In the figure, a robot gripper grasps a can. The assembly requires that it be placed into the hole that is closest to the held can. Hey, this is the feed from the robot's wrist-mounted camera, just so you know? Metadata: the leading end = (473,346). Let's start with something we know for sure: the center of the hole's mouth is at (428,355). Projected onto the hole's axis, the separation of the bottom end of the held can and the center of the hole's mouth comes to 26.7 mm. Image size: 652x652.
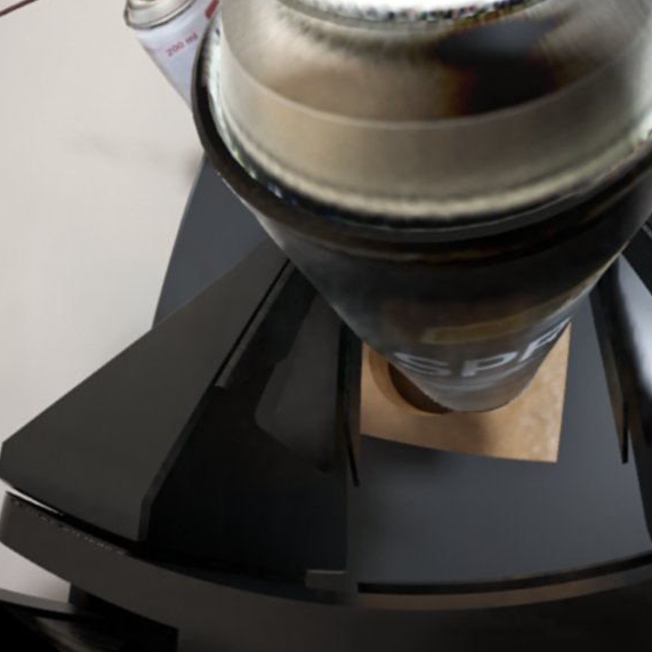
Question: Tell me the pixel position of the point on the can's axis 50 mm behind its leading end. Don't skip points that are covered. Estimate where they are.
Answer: (471,314)
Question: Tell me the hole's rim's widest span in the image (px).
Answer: 122 px
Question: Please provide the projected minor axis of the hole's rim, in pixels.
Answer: 118 px
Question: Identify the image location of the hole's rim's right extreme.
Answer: (491,355)
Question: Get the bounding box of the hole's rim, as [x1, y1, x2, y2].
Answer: [368, 297, 490, 415]
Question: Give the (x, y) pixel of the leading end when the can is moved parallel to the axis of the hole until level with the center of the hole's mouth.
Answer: (479,353)
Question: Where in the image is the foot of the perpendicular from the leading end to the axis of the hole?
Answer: (415,348)
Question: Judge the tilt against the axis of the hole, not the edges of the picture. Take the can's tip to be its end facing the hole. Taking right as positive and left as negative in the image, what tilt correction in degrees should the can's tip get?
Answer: 5°
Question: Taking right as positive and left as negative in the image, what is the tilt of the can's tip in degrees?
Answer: -5°
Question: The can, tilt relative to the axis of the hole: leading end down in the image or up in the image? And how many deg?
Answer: down, 4°
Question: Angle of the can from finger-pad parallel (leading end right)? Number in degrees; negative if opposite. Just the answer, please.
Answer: 0
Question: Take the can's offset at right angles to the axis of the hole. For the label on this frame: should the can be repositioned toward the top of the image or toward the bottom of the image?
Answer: Bottom
